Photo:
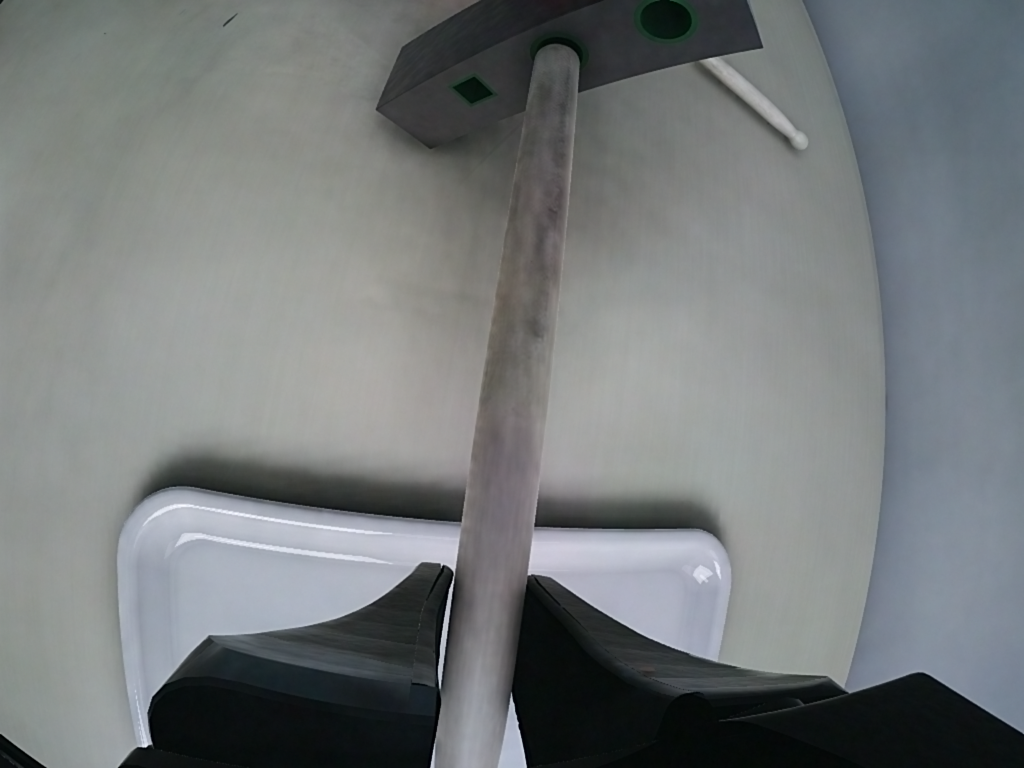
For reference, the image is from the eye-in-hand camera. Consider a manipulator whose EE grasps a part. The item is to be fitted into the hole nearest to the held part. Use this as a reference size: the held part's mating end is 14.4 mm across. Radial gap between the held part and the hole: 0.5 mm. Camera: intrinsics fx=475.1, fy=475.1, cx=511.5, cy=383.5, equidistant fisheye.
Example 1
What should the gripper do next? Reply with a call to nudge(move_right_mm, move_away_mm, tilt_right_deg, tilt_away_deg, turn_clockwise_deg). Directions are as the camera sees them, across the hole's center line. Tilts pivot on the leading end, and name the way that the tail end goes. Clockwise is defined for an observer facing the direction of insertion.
nudge(0.4, -0.3, -1, 5, 0)
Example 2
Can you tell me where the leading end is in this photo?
[557, 57]
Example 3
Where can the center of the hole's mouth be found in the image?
[559, 54]
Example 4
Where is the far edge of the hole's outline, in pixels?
[556, 70]
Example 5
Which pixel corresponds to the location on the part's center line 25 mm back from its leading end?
[551, 104]
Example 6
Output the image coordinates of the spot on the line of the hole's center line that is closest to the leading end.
[558, 57]
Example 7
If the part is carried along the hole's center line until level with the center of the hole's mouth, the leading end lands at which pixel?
[558, 54]
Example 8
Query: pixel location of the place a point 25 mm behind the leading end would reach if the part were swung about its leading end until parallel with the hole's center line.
[549, 109]
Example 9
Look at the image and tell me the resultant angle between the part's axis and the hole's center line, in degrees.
5°
